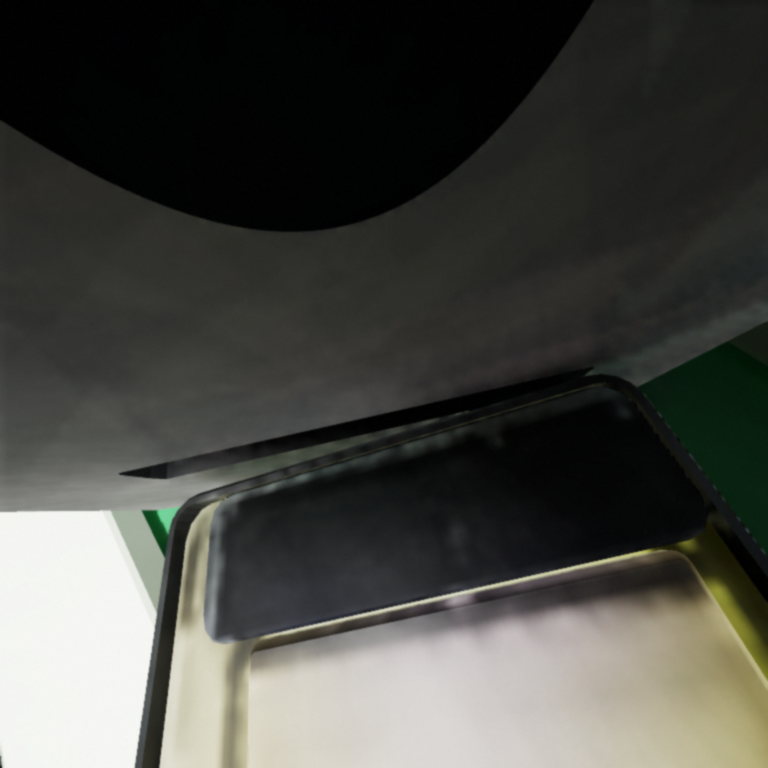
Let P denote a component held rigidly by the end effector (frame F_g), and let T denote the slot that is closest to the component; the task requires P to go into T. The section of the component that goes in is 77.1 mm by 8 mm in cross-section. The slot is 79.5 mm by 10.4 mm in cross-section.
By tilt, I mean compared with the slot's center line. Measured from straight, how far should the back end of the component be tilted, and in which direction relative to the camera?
7°, away from the camera
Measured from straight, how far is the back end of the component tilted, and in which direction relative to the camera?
7°, toward the camera
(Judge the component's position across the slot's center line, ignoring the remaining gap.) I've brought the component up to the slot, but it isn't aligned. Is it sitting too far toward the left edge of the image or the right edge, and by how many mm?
The right edge, 1.8 mm
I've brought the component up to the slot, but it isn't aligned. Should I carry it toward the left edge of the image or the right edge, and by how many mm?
The left edge, 1.8 mm
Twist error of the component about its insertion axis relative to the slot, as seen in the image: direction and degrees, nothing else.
counterclockwise 11°
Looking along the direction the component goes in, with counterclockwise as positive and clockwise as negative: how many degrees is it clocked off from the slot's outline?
11°
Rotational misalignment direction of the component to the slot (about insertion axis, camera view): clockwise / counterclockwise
counterclockwise
